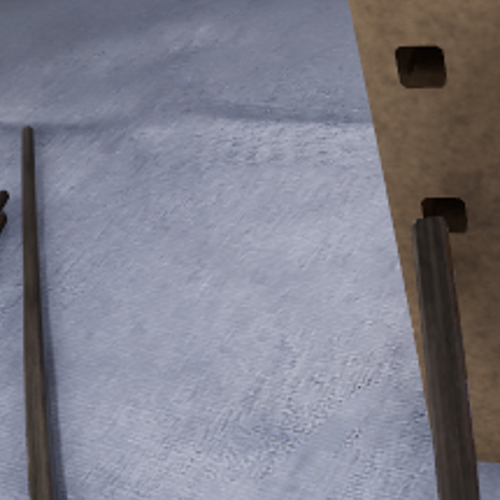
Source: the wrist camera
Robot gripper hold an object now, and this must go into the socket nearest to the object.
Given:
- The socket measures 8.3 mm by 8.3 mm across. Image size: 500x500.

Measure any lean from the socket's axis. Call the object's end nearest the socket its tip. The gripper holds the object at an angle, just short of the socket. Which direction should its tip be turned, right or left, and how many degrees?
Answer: Right, 18 degrees
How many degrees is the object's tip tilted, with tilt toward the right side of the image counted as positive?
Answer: -18°
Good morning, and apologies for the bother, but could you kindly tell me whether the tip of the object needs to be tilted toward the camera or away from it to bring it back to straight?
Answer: Away
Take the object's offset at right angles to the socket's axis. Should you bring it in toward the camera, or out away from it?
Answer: Out away from it
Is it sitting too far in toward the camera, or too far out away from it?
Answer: Too far in toward the camera
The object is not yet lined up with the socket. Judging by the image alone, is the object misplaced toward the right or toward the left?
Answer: Toward the left
